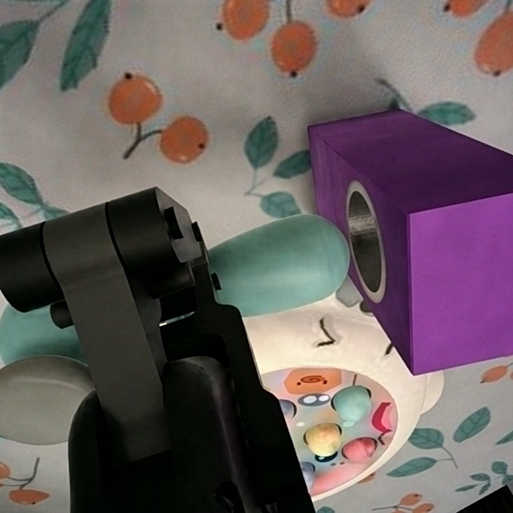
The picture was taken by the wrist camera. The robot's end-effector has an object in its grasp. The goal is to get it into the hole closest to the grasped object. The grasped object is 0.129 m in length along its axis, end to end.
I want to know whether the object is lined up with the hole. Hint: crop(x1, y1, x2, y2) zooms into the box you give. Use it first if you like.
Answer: crop(150, 110, 420, 380)
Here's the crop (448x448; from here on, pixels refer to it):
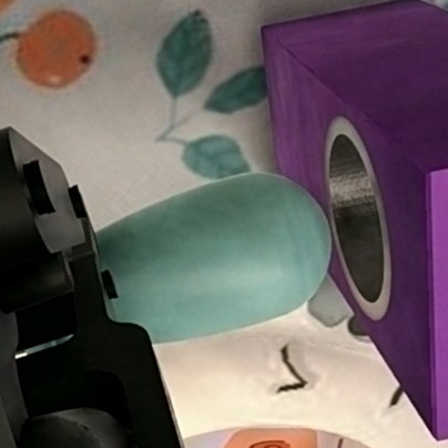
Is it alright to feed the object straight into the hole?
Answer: Not yet. Swing the object's rear end 5° toward the top of the picture, pivoting on its leading end. Shift the object 2.1 mm further from the camera. Then guide it straight in.
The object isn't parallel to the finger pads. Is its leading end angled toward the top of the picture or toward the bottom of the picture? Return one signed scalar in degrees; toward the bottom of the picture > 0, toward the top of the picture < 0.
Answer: 1
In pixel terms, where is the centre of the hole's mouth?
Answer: (354, 219)
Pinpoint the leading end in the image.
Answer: (327, 225)
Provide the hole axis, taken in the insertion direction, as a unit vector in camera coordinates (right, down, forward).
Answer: [0.98, -0.20, 0.04]
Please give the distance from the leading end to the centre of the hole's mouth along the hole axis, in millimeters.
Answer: 6.9 mm
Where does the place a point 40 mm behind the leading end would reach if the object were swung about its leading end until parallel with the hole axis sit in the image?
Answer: (150, 261)
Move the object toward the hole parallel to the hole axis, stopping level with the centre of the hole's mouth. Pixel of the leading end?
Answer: (357, 219)
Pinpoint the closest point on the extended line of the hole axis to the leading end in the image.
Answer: (324, 225)
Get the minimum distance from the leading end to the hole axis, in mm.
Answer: 2.1 mm
